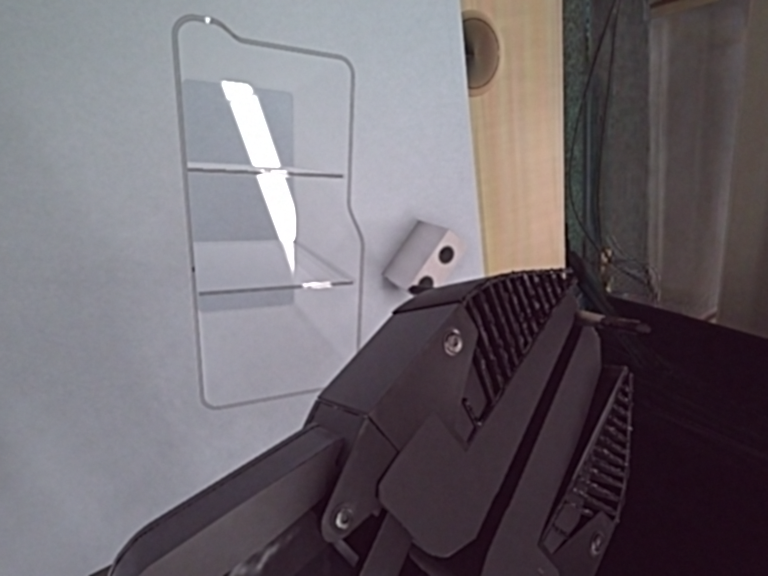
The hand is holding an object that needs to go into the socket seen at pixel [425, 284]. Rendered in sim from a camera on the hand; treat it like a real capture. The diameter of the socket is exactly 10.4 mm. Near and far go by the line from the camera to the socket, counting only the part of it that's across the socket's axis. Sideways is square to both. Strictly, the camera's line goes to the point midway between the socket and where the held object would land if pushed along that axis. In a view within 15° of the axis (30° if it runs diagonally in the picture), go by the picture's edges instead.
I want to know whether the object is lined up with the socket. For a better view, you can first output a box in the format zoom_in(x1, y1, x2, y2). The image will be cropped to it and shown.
zoom_in(350, 230, 450, 330)
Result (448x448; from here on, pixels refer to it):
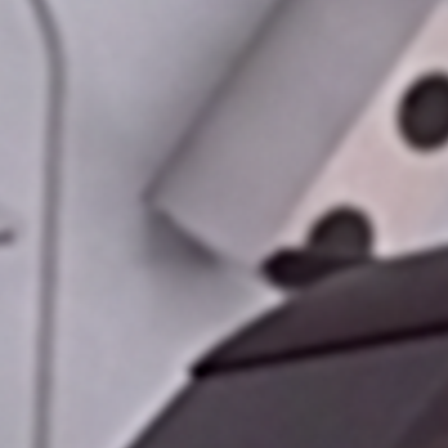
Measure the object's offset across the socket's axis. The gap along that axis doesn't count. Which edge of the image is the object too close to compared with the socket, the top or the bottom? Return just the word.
bottom
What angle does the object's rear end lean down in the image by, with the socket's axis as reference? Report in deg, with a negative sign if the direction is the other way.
-8.7
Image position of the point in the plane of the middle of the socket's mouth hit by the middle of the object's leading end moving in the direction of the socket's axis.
[273, 264]
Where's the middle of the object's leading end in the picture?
[276, 266]
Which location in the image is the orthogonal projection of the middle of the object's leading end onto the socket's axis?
[341, 246]
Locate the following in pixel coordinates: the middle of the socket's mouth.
[339, 245]
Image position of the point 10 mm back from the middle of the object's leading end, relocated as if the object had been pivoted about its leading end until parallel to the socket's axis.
[314, 288]
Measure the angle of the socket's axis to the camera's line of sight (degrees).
35.4°
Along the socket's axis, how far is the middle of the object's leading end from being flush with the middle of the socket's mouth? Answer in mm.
0.7 mm
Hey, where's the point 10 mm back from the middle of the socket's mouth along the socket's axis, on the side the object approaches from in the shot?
[378, 266]
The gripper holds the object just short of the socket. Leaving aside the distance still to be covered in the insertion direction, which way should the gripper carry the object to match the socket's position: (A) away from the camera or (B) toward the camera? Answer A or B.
A
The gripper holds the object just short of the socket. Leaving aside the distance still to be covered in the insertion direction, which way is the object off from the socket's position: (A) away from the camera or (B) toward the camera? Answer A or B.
B
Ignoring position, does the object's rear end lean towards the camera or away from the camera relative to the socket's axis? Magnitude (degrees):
Towards, 11.1°
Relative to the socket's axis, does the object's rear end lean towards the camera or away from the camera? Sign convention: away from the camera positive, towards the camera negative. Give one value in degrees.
-11.1
